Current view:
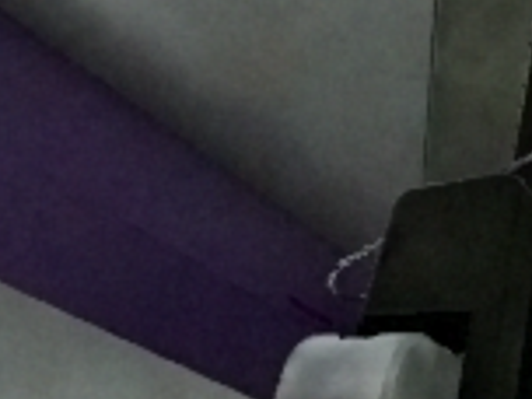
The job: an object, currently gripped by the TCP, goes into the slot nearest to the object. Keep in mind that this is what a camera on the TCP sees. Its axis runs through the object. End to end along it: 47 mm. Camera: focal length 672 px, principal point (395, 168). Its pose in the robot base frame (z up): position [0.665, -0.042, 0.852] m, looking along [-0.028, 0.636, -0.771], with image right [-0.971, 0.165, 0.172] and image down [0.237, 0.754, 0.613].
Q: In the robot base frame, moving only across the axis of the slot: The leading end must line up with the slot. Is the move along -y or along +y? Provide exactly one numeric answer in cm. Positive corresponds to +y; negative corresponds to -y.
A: 0.2
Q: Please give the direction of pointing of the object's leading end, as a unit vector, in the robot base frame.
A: [0.91, 0.41, -0.06]
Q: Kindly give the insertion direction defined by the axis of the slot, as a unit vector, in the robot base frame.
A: [0.87, 0.49, 0.00]
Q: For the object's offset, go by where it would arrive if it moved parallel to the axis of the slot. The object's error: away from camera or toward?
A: Toward the camera.
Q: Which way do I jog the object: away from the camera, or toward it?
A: away
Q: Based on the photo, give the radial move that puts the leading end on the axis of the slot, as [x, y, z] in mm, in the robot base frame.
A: [-1.0, 1.7, -1.3]
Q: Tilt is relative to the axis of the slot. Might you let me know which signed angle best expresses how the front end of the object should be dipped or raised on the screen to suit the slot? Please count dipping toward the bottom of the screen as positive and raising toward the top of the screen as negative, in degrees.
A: +6.3°
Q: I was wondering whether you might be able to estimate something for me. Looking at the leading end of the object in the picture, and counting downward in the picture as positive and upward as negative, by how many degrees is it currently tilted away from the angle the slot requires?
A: -6.3°
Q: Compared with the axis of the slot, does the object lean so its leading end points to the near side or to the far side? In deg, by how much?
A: 1.2 deg to the near side
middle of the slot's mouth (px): (312, 313)
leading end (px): (333, 294)
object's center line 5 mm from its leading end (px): (357, 280)
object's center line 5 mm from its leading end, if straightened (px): (355, 278)
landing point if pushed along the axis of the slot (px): (305, 314)
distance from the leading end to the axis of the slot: 0.2 cm
